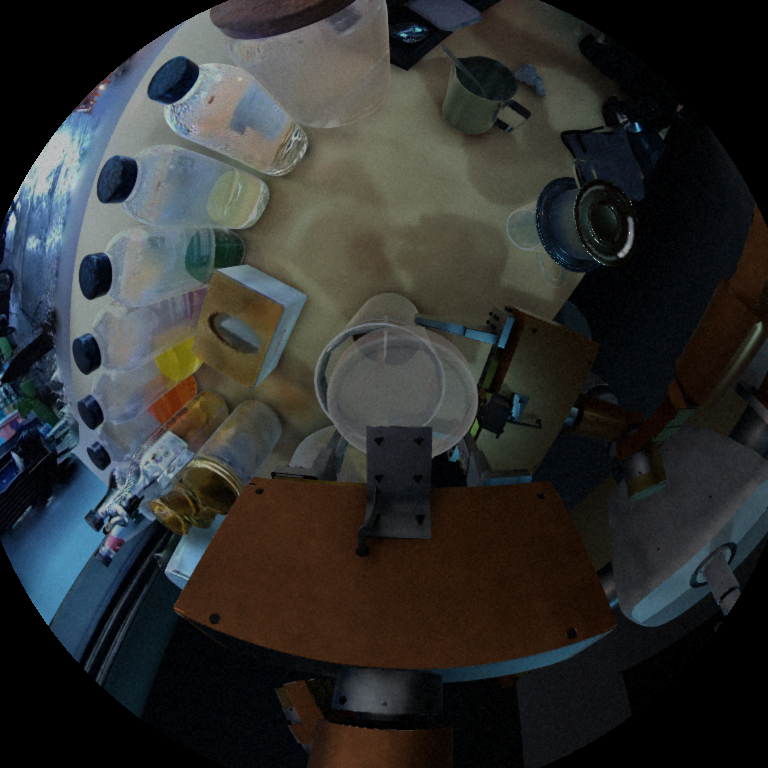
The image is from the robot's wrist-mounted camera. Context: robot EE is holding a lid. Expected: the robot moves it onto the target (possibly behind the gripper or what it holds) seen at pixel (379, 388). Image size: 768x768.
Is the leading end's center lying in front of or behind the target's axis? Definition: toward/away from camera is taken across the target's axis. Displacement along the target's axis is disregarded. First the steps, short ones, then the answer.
Leading end at (402, 394), target at (379, 388)
Gap along the axis ≈ 8.3 mm
Pushed straight on, it lands at (402, 388)
Its miss has a component of 1.7 px toward the viewer
Scale that way ≈ 1.27 px/mm
Offset = 1.7 / 1.27 = 1.3 mm
Answer: In front

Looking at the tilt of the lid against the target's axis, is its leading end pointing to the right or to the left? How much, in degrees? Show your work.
Leading end at (402, 394)
10 mm back along its center line: (402, 402)
If it were straight, that would be at (402, 401)
The difference has a component of 0.4 px to the left
At about 1.54 px/mm, that's 0.4 / 1.54 = 0.3 mm
Its tail end leans asin(0.3 / 10) = 2° that way, so its leading end points to the right
Answer: 2° right

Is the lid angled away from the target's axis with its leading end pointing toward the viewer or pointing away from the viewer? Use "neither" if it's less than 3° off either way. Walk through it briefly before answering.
If it were straight, the lid would be seen about 28° from end-on
It's seen about 32° from end-on
Its tail end leans 32 - 28 = 4° away from the viewer, so its leading end points toward the viewer
Answer: Toward

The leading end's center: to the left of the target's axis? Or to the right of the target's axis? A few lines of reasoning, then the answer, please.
Leading end at (402, 394), target at (379, 388)
Gap along the axis ≈ 8.3 mm
Pushed straight on, it lands at (402, 388)
Its miss has a component of 23.4 px to the right
Scale that way ≈ 1.42 px/mm
Offset = 23.4 / 1.42 = 16.5 mm
Answer: Right
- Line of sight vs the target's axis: 27°
